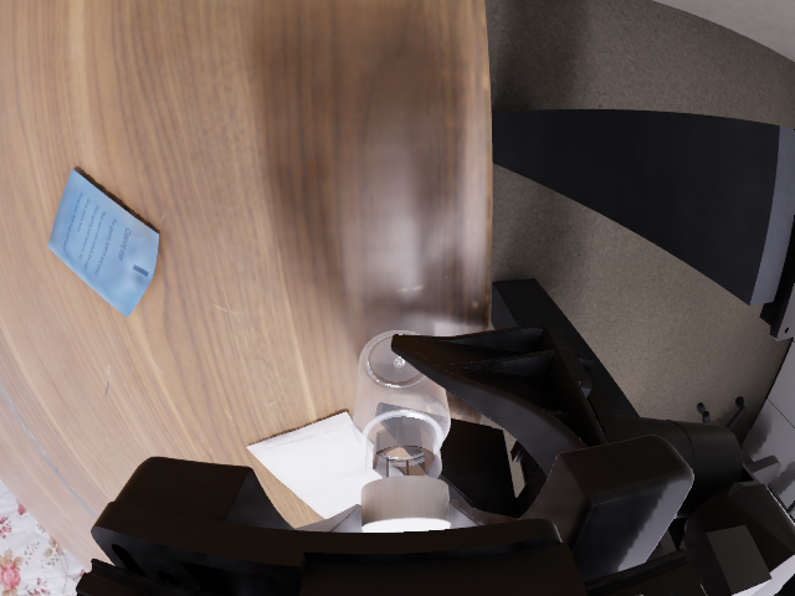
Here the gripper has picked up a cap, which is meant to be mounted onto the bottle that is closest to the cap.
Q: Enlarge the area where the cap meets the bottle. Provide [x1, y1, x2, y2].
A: [350, 420, 480, 550]
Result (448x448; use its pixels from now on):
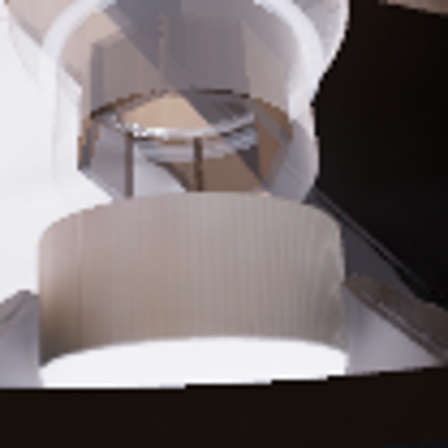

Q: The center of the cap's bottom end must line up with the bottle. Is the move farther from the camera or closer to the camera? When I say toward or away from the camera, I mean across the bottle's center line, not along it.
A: Closer

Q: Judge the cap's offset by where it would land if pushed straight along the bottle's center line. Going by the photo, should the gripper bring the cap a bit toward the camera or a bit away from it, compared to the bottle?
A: A bit toward the camera, 10.1 mm.
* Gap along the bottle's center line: 6.4 mm

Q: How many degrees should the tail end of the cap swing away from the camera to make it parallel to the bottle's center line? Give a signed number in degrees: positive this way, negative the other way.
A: -16
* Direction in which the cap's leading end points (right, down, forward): [-0.03, -0.66, 0.75]
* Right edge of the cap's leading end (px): (339, 235)
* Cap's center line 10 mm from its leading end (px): (192, 319)

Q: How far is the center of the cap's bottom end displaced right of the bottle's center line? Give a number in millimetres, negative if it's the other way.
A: 0.2
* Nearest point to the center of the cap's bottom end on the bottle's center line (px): (185, 197)
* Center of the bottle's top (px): (183, 156)
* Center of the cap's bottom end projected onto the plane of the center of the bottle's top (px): (187, 204)
